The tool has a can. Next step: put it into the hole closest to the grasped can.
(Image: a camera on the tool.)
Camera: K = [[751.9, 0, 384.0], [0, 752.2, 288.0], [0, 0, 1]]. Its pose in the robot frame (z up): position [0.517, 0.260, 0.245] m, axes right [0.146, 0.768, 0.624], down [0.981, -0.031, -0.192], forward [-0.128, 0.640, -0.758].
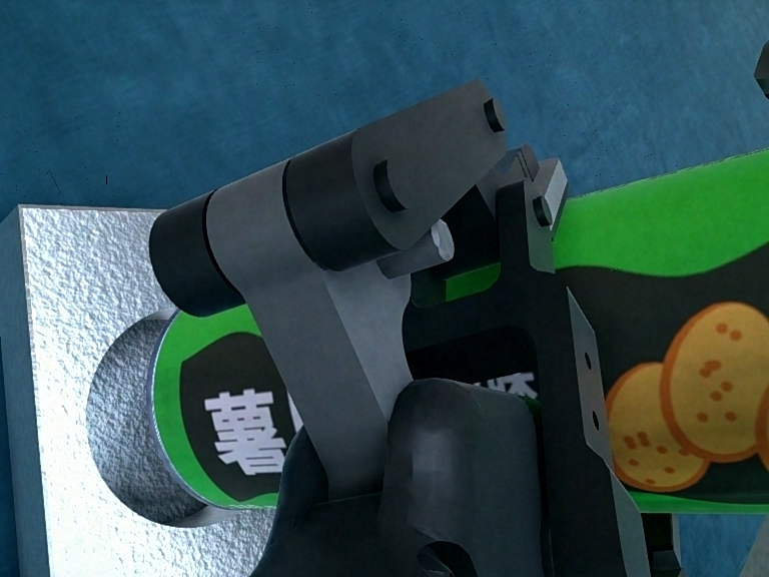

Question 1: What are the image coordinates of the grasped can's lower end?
(240, 394)
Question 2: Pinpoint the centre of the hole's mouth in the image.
(197, 413)
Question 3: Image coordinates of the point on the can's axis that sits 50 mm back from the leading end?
(367, 379)
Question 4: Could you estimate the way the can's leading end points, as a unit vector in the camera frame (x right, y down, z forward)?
[-0.79, 0.17, 0.59]
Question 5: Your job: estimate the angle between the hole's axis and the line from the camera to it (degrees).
25.2 deg
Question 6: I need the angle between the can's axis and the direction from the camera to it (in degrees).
41.6 deg
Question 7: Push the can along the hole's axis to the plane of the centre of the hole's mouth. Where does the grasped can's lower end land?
(215, 399)
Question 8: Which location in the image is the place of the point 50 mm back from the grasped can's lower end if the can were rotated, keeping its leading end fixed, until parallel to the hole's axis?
(334, 378)
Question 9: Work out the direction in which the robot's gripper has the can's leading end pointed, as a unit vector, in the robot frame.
[-0.03, -0.23, -0.97]
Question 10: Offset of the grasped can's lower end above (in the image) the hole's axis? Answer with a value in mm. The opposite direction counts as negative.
+3.5
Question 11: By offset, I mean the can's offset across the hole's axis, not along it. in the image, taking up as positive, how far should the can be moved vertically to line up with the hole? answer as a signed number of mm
-3.5 mm
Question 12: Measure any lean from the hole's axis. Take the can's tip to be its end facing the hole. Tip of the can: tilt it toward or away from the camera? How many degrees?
Away, 13.2°
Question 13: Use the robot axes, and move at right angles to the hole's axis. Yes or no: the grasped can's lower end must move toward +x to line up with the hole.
Yes
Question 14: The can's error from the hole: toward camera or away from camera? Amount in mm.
Away from camera, 6.7 mm.
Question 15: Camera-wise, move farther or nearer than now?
Nearer
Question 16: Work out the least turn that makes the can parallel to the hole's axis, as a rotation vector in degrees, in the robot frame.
[13, -2, 0]
